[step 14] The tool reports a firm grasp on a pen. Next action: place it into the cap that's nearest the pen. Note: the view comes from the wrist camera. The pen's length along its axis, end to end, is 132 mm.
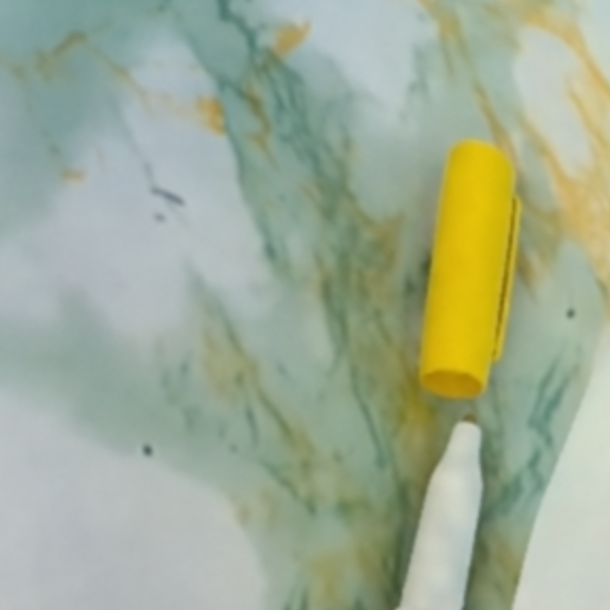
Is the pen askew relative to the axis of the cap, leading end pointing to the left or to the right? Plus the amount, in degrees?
4.2° right
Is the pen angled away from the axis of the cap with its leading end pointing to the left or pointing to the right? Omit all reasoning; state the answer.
Right
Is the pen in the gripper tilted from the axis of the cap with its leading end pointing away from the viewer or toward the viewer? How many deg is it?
0.5° away
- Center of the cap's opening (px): (452, 384)
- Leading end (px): (470, 413)
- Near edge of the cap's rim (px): (453, 371)
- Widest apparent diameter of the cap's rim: 59 px
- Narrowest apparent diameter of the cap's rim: 25 px
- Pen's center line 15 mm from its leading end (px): (452, 503)
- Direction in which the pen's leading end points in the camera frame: [0.19, -0.93, 0.32]
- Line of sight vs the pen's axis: 65.9°
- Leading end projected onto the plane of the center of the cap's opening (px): (474, 387)
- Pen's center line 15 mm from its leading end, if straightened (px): (459, 504)
